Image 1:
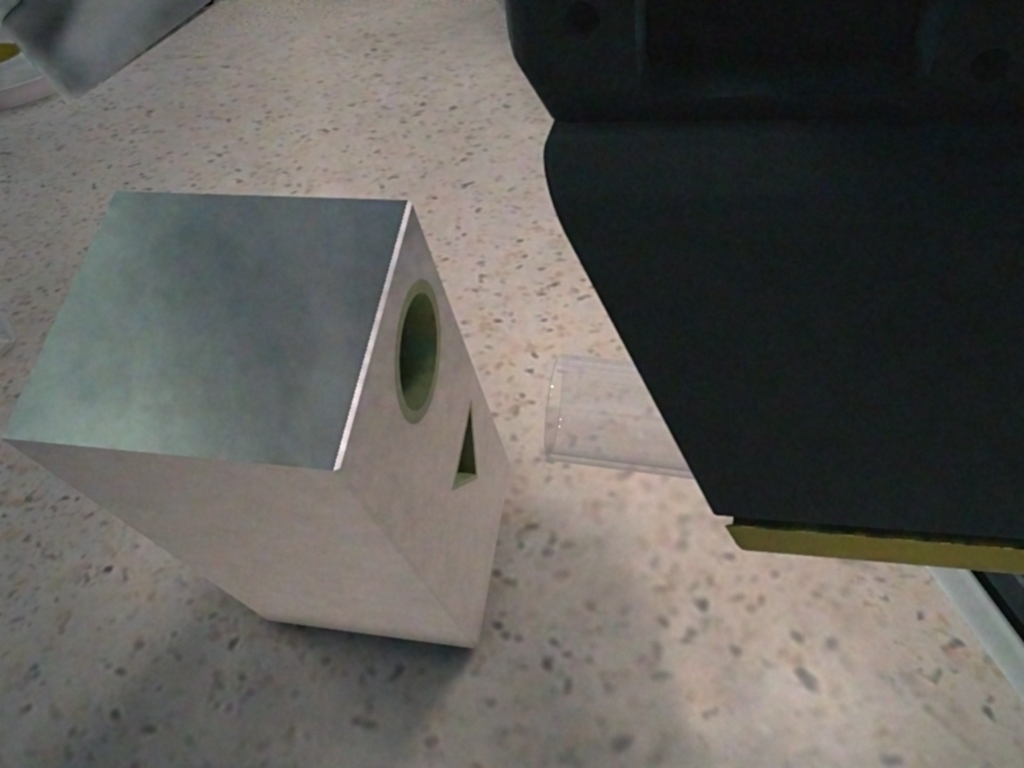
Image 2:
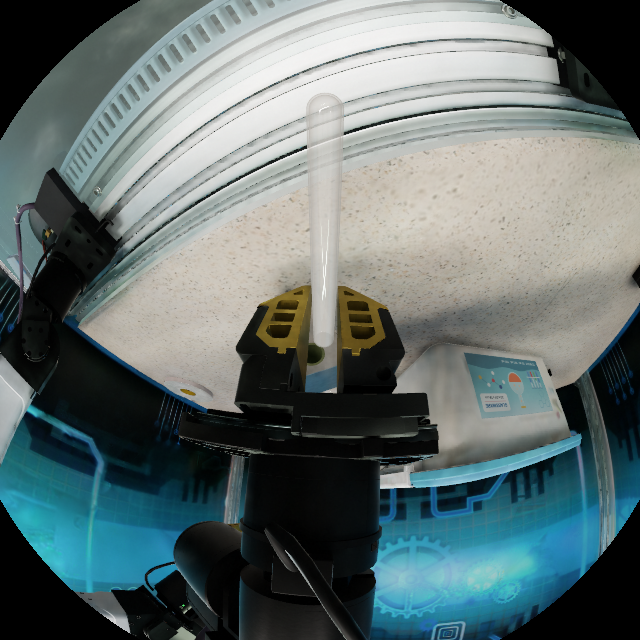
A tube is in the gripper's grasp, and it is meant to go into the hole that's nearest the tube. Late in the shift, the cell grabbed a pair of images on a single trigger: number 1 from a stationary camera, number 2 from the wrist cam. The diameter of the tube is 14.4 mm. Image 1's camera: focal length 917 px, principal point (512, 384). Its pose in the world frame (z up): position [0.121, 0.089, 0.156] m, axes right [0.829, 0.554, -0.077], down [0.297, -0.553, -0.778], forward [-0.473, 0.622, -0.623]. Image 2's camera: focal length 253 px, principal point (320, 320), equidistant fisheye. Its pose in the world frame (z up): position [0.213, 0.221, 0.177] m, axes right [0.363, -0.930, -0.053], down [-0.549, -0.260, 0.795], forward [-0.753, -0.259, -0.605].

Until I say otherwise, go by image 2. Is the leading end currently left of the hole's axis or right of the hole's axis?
Right

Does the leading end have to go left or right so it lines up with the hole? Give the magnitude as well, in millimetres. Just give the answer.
Left, 9 mm

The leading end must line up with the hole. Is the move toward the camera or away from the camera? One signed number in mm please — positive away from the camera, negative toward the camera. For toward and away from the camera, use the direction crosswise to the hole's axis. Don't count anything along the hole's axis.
0

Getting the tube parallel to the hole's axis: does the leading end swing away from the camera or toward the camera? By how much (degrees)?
Away, 3 degrees

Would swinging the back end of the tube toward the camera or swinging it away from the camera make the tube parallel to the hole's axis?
Toward
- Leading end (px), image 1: (553, 406)
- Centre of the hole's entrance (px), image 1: (419, 351)
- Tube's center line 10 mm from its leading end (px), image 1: (628, 415)
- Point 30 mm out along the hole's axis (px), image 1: (624, 365)
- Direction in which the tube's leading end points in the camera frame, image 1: [-0.98, -0.11, 0.18]
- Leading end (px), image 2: (323, 339)
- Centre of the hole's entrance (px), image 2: (311, 353)
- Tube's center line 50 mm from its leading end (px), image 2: (324, 288)
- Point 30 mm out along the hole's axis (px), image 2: (310, 332)
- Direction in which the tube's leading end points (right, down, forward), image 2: [0.00, 0.65, 0.76]
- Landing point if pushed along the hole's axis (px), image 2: (323, 354)
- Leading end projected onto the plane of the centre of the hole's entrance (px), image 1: (400, 394)
